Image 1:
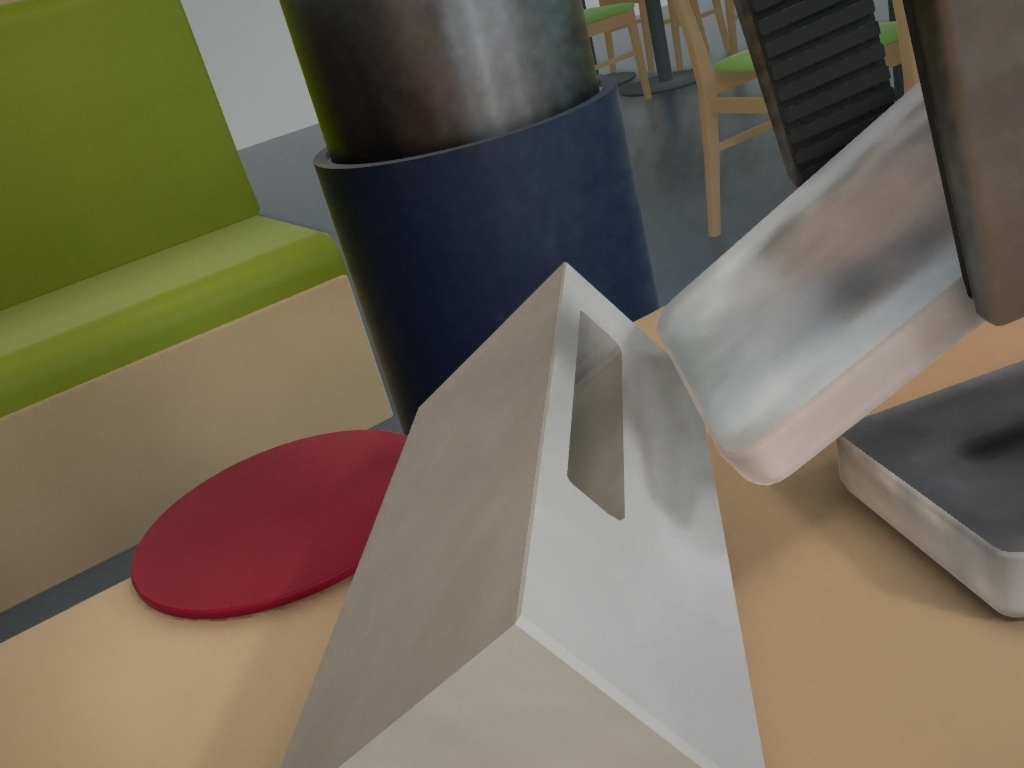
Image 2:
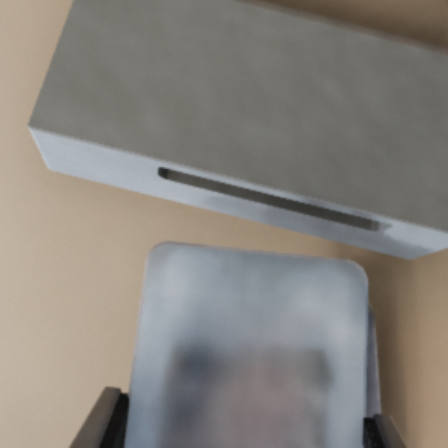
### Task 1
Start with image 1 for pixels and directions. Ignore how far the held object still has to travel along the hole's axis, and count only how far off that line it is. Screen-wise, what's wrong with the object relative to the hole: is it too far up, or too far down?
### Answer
It's too far down on the screen.
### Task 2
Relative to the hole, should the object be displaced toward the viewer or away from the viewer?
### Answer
Toward the viewer
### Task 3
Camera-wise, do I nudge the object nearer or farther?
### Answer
nearer
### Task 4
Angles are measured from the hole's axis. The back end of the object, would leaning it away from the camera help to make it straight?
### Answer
No
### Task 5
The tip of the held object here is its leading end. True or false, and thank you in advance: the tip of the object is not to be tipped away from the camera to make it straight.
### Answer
False
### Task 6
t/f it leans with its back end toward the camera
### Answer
false
